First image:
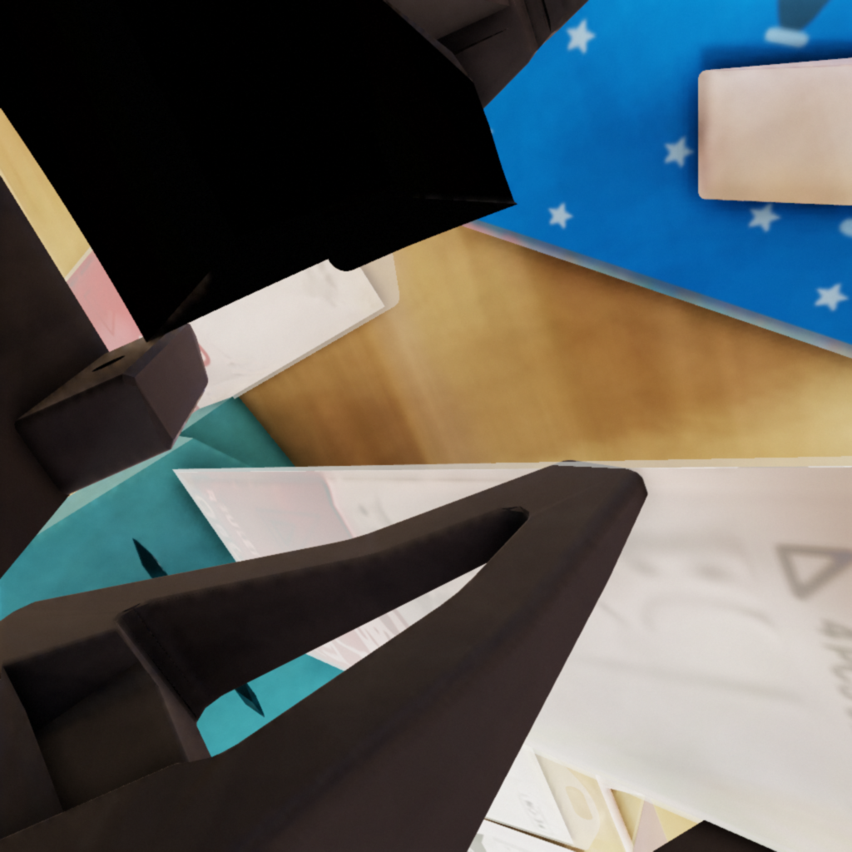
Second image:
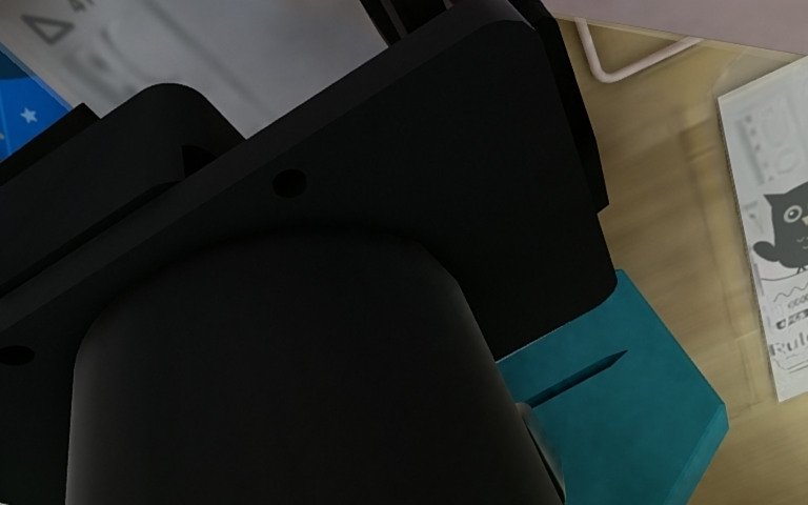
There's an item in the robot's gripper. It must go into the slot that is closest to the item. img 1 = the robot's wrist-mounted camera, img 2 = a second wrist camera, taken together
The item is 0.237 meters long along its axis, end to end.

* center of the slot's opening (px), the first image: (201, 633)
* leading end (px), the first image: (237, 564)
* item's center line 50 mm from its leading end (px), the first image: (302, 580)
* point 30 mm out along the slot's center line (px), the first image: (223, 660)
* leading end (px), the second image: (487, 369)
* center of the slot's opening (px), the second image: (537, 400)
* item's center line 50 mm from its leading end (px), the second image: (435, 308)
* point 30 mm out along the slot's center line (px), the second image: (514, 374)
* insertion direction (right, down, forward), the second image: [0.45, 0.51, 0.73]
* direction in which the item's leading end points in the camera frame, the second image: [0.50, 0.60, 0.63]
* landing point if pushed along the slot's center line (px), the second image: (488, 370)
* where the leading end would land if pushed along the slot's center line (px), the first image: (236, 563)
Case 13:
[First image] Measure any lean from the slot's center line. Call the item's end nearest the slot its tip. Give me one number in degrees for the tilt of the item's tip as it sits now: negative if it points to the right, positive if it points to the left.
+7°
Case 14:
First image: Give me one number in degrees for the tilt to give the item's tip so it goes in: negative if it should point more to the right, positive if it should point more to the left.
-7°
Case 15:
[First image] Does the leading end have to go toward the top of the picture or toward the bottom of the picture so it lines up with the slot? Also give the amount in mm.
down, 23.3 mm
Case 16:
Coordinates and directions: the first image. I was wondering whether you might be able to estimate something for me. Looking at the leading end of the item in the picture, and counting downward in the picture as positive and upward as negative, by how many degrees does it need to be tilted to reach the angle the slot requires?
-5°
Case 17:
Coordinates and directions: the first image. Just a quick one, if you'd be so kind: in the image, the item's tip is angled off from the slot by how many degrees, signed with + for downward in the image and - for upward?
+5°
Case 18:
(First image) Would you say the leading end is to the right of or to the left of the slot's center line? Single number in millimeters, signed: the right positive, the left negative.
12.6
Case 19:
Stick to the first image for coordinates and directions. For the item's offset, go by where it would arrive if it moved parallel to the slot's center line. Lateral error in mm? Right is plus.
12.6 mm
